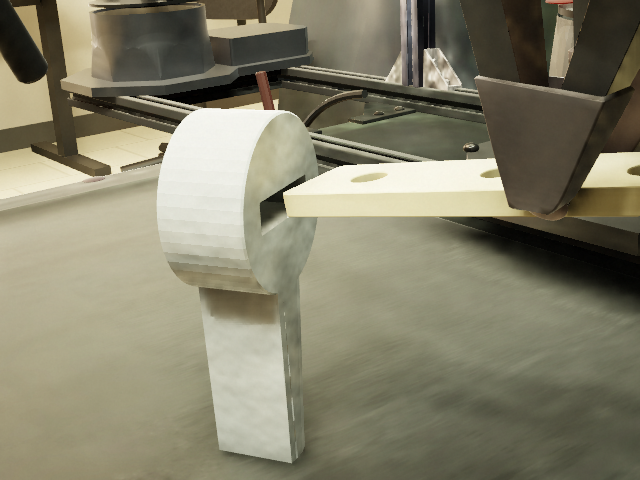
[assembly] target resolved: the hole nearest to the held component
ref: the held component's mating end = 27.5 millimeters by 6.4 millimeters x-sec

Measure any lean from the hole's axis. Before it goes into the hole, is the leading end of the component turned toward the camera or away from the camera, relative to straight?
away
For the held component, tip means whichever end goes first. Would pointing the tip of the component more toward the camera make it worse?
No
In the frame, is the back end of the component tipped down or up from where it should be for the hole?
up
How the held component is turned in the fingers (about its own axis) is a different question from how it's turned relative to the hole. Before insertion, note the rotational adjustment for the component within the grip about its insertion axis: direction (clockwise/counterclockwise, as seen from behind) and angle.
Clockwise, 2.8°
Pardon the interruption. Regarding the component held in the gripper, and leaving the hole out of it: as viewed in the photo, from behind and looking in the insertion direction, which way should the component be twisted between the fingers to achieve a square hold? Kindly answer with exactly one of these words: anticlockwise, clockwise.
clockwise
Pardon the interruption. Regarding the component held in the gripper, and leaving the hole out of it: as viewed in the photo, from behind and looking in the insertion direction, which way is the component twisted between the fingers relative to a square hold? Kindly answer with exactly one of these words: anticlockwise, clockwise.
anticlockwise
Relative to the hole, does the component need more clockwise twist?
Yes.
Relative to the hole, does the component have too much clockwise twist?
No.
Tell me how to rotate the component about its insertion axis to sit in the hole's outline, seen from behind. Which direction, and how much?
Clockwise, 2.0 degrees
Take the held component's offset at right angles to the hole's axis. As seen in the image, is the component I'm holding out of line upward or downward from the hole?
upward
